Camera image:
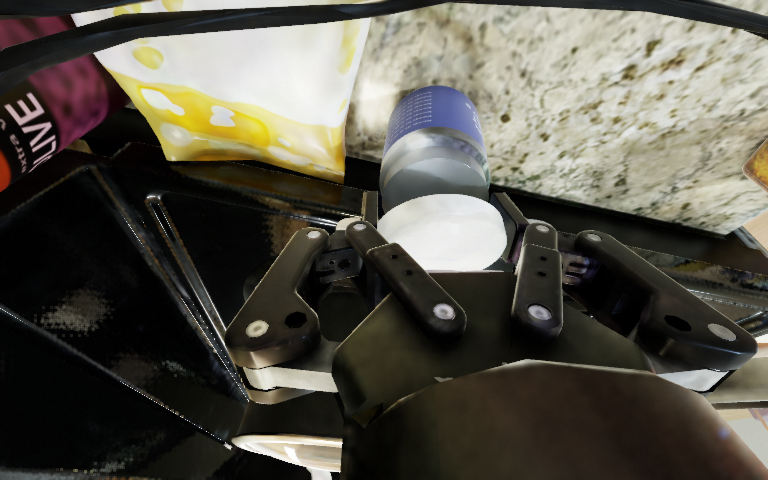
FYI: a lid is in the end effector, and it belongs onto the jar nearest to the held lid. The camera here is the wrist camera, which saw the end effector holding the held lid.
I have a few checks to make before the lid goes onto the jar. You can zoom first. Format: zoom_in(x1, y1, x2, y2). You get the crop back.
zoom_in(370, 100, 570, 300)
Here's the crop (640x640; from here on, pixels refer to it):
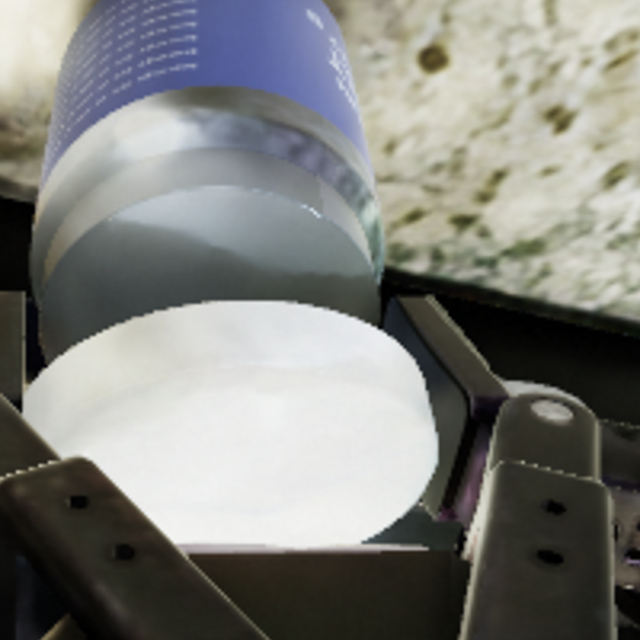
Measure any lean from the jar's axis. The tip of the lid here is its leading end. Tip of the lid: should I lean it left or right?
Right.
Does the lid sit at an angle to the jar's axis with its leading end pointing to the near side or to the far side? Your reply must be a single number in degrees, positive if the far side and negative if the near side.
-9
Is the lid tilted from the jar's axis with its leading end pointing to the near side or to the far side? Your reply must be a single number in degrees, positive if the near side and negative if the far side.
9
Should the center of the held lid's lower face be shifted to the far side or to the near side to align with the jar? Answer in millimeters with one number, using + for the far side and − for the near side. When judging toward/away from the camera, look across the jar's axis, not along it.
-4.5
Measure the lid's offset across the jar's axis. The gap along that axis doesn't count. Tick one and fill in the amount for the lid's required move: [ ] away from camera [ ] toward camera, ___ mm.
Toward camera, 4.5 mm
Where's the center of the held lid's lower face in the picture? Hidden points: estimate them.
(213, 435)
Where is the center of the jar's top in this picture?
(205, 335)
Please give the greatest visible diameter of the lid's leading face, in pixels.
415 px
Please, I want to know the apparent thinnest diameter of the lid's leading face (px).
227 px
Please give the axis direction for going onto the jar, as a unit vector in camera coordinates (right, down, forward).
[0.08, -0.75, 0.66]
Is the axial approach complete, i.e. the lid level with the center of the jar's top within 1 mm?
No
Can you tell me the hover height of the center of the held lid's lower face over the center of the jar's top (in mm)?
19.4 mm
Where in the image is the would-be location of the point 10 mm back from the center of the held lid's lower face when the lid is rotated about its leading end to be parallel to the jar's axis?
(215, 482)
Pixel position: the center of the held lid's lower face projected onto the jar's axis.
(208, 416)
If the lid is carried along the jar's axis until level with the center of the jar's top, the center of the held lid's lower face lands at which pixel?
(209, 353)
